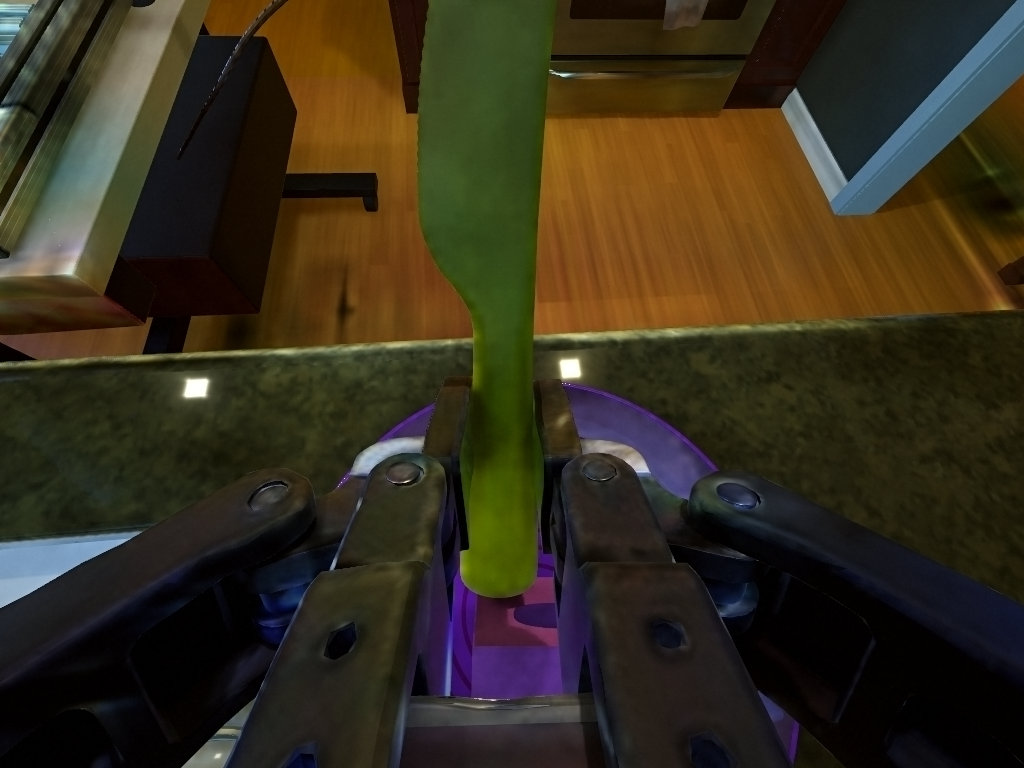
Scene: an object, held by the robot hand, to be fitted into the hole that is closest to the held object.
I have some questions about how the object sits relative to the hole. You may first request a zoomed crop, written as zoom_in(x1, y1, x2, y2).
zoom_in(350, 350, 750, 750)
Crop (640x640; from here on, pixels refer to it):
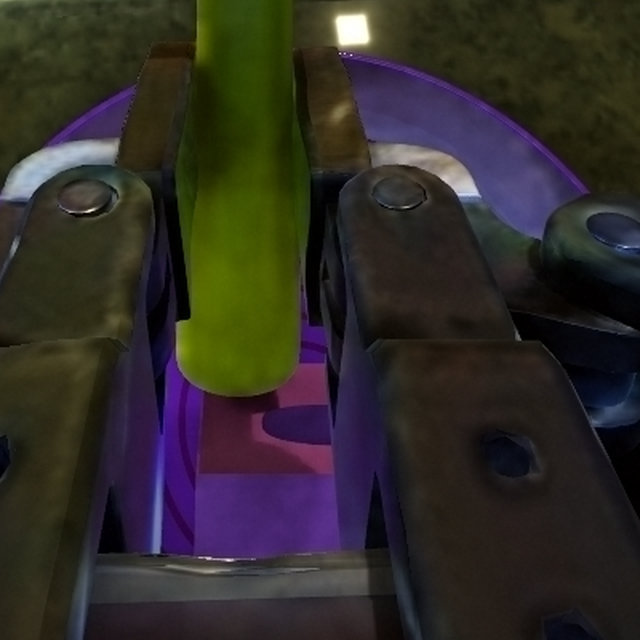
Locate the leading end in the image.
(237, 389)
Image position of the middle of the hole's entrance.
(328, 424)
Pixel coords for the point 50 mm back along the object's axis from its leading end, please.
(242, 189)
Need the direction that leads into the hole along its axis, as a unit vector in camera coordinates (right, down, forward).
[-0.03, 0.99, 0.15]
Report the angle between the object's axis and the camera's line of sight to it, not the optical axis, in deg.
35°
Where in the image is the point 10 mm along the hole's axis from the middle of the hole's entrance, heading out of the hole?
(330, 376)
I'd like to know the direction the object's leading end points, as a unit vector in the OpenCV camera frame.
[-0.03, 0.88, 0.48]
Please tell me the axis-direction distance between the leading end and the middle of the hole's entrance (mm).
4.3 mm
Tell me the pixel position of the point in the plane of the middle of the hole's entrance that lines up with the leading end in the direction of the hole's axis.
(237, 409)
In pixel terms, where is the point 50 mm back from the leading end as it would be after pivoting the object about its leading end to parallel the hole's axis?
(245, 141)
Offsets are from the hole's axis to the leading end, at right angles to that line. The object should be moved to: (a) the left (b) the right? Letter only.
b
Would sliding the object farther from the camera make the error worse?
Yes
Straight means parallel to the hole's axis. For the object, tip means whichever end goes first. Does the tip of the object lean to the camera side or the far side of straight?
It leans to the far side, by 20°.
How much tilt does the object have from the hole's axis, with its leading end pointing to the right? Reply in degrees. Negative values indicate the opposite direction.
-1
